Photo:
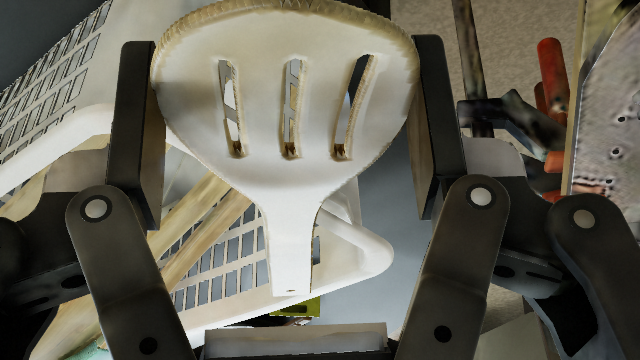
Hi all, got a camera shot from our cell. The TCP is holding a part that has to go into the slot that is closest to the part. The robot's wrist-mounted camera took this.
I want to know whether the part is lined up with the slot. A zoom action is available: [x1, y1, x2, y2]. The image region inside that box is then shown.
[260, 240, 360, 340]
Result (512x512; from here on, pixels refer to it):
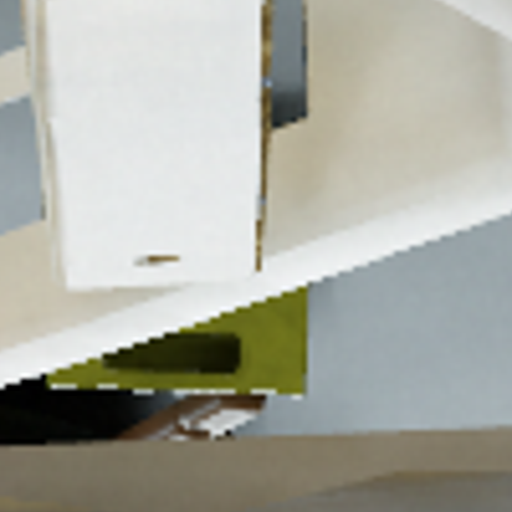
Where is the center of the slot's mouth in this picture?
(170, 352)
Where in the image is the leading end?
(155, 259)
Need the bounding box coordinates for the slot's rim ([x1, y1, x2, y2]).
[98, 329, 241, 375]
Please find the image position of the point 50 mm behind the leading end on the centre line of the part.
(159, 175)
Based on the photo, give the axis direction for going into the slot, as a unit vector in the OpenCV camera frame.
[-0.02, 0.18, 0.98]
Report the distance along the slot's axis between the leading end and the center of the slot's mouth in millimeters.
Hard to tell when looking along the axis: about 209 to 274 mm. A side view would settle it.
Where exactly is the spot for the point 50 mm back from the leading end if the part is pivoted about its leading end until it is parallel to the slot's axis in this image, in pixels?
(143, 247)
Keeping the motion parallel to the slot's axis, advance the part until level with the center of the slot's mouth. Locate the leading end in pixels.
(185, 291)
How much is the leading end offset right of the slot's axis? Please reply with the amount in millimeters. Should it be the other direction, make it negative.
2.6
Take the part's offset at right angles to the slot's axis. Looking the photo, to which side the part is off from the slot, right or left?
Right
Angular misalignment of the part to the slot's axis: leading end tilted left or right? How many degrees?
left, 1.8 degrees
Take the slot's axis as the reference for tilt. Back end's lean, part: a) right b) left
a
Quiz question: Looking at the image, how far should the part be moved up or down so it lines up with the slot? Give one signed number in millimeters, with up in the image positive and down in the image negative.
-10.4 mm
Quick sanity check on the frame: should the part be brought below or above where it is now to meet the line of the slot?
Below
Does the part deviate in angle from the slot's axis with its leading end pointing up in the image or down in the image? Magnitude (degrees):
down, 8.3 degrees
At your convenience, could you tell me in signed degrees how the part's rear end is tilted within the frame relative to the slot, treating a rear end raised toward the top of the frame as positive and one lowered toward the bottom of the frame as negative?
+8.3°
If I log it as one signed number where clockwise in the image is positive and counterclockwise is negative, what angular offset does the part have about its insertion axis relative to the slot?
-5.1°
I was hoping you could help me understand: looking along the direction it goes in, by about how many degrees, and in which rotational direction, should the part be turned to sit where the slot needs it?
5.1° clockwise
